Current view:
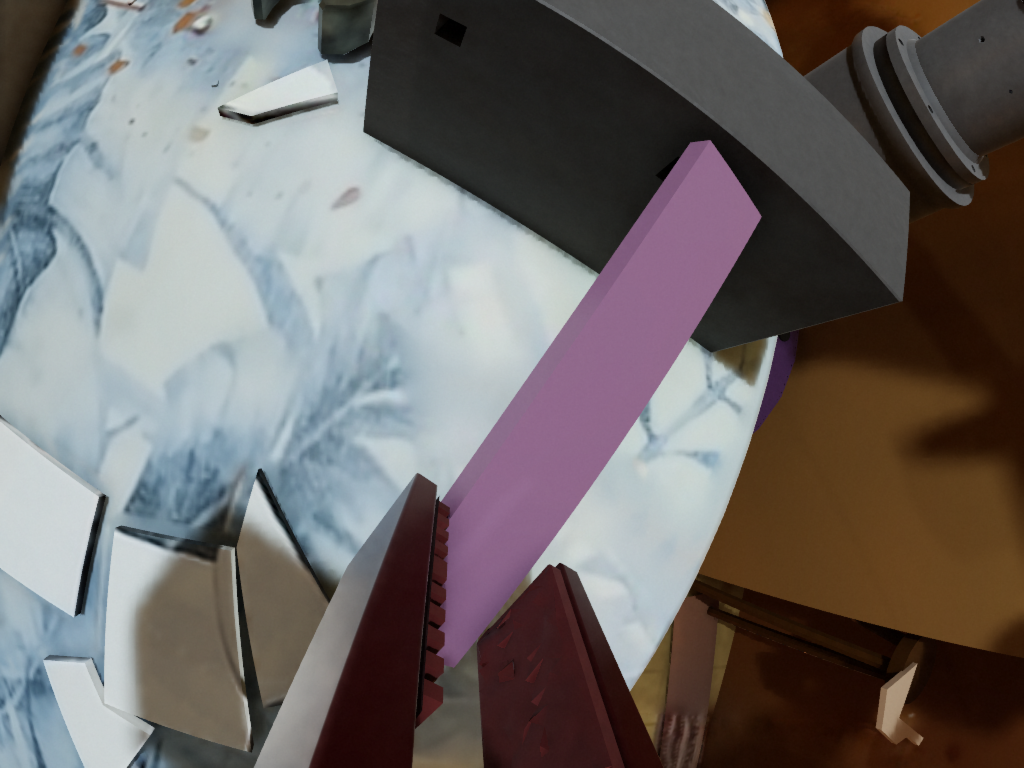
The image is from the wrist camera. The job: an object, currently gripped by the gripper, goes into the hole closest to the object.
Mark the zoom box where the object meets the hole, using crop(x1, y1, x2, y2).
crop(424, 0, 1024, 600)
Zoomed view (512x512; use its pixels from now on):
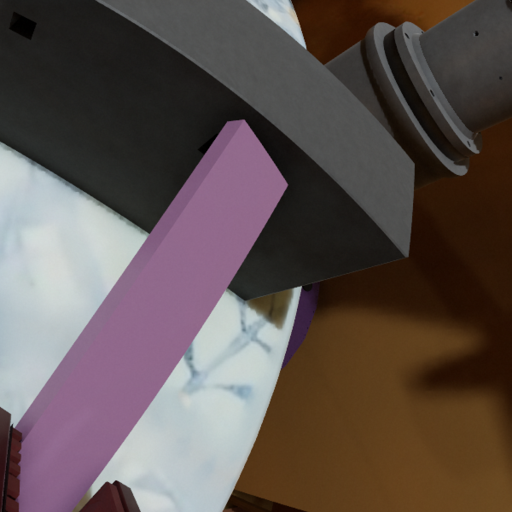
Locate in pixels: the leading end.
[259, 153]
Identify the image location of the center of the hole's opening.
[243, 169]
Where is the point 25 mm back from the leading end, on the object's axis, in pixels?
[203, 241]
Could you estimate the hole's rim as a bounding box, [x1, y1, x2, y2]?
[197, 133, 287, 202]
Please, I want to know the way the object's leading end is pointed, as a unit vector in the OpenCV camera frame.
[0.57, -0.82, 0.04]
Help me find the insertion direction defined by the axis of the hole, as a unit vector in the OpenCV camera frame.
[0.45, -0.86, 0.24]
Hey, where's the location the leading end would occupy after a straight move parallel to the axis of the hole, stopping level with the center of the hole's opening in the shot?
[265, 134]
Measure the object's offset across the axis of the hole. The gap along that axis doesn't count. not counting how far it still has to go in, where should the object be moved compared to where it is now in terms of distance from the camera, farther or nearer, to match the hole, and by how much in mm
farther, 14.7 mm
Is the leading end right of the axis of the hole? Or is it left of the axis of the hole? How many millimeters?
2.3 mm right
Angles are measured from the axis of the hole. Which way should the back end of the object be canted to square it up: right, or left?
It should be canted right.
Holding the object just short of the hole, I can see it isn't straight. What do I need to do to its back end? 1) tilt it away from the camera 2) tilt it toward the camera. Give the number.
2
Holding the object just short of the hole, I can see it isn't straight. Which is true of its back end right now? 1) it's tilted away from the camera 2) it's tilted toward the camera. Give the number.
1
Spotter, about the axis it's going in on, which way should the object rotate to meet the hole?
Counterclockwise
